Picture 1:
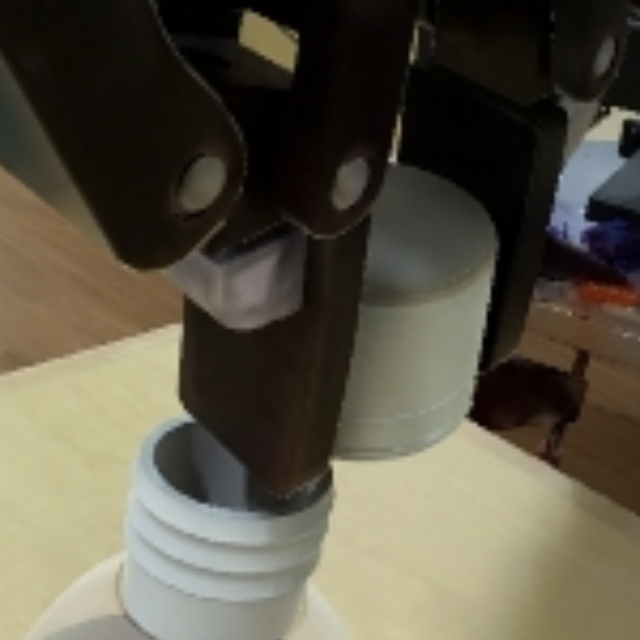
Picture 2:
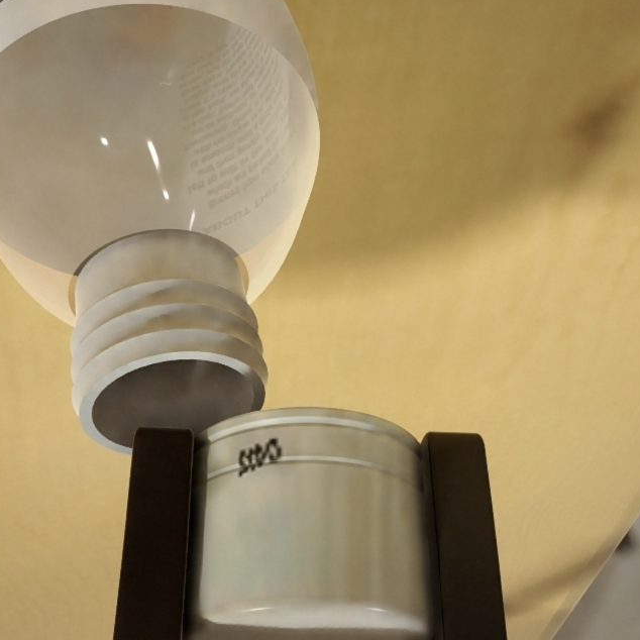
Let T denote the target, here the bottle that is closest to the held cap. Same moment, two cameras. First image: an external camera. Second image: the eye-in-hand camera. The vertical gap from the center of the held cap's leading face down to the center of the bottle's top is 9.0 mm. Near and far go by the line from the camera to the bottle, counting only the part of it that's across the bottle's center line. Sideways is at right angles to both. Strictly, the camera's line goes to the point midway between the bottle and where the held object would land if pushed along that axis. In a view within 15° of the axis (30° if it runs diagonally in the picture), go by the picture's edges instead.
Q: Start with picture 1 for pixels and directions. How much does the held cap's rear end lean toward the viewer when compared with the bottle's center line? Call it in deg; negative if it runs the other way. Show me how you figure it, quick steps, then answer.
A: If it were straight, the held cap would be seen about 63° from end-on
It's seen about 51° from end-on
Its rear end leans 63 - 51 = 12° toward the viewer, so its leading end points away from the viewer
Answer: +12
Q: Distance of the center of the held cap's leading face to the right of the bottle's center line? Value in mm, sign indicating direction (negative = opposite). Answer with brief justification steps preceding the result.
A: Leading end at (353, 376), bottle at (237, 461)
Gap along the axis ≈ 9.0 mm
Pushed straight on, it lands at (341, 437)
Its miss has a component of 98.3 px to the right
Scale that way ≈ 7.53 px/mm
Offset = 98.3 / 7.53 = 13.1 mm
Answer: +13.1
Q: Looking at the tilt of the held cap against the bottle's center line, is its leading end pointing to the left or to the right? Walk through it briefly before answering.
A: Leading end at (353, 376)
20 mm back along its center line: (370, 243)
If it were straight, that would be at (378, 229)
The difference has a component of 7.2 px to the left
At about 8.01 px/mm, that's 7.2 / 8.01 = 0.9 mm
Its rear end leans asin(0.9 / 20) = 3° that way, so its leading end points to the right
Answer: right
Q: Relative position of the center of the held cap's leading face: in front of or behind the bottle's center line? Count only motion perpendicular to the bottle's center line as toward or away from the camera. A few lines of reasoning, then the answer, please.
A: Picture 1: leading end at (353, 376), bottle at (237, 461)
Picture 2: leading end at (304, 460), bottle at (174, 407)
Let g be the gap along the axis, d the offset away from picture 1's camera, and s the offset to the right in picture 1
s ≈ 13.0 mm
In picture 1 it looks 12.8 mm out along the axis: 0.85 g + 0.52 d - 0.03 s = 12.8
In picture 2 it looks 9.5 mm out along the axis: 0.84 g - 0.35 d + 0.42 s = 9.5
Solving: g = 9.1 mm, d = 10.4 mm
Answer: behind
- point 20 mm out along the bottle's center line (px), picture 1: (259, 316)
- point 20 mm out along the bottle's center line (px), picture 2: (191, 548)
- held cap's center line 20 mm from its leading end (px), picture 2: (305, 616)
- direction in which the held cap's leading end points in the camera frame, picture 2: [-0.01, -0.79, 0.61]
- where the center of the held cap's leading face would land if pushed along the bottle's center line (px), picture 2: (291, 404)
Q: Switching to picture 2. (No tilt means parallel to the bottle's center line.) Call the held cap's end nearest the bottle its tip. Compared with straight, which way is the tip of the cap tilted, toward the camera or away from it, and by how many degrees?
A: Toward the camera, 5°
